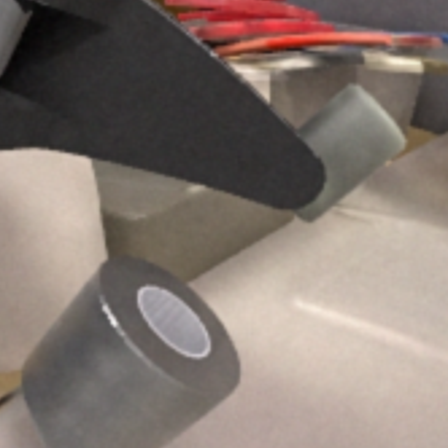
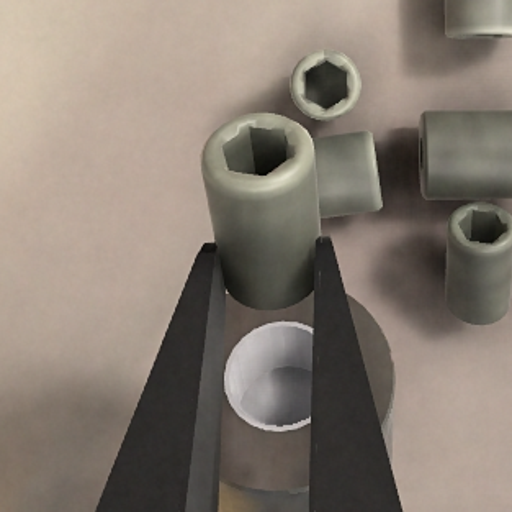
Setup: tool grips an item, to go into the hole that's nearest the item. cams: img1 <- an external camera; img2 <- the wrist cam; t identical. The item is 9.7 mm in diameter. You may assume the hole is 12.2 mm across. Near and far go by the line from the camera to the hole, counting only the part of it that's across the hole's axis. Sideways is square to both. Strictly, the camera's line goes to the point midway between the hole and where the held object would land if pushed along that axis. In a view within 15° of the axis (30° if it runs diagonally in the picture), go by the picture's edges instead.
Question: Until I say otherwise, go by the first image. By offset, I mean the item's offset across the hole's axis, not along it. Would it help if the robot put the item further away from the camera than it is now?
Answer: Yes
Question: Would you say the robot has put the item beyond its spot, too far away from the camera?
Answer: No
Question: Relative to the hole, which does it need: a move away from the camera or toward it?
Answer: away
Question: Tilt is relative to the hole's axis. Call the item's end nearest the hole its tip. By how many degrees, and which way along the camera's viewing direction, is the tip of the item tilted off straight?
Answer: 3° toward the camera
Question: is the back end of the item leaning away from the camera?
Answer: yes
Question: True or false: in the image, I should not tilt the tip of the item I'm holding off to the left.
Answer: True
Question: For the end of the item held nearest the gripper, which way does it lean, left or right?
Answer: right
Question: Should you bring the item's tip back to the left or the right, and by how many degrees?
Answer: The right, 4°
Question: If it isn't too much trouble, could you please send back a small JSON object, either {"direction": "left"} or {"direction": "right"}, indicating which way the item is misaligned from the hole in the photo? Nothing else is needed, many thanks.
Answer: {"direction": "left"}
